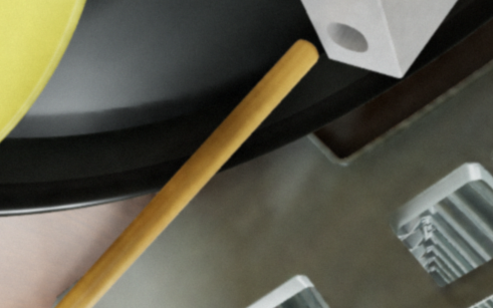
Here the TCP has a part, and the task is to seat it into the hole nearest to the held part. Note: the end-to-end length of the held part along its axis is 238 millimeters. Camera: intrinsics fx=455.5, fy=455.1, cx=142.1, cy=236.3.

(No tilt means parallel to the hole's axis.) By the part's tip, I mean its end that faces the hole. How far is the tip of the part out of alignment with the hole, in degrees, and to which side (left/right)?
9 degrees, right

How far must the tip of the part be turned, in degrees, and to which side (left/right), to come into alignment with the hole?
9 degrees, left

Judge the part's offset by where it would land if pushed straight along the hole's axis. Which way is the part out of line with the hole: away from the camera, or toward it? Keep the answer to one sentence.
It is out of line away from the camera.

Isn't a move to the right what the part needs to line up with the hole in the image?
Yes

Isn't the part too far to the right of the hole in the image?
No

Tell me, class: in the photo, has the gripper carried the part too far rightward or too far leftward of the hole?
It has carried it too far leftward.
